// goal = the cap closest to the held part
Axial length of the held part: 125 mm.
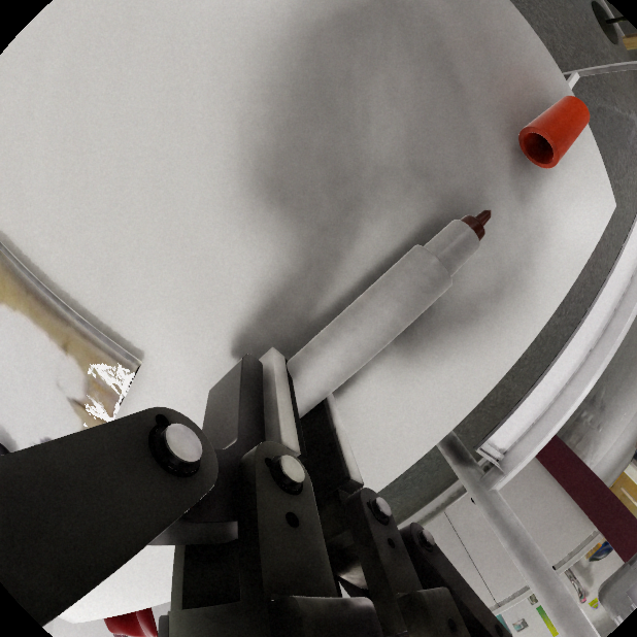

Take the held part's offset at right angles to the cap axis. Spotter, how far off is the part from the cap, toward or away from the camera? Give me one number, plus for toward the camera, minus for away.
-3.1 mm
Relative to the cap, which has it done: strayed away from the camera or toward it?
away
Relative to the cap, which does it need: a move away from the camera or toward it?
toward
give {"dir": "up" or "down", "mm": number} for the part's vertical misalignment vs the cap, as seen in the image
{"dir": "down", "mm": 3.2}
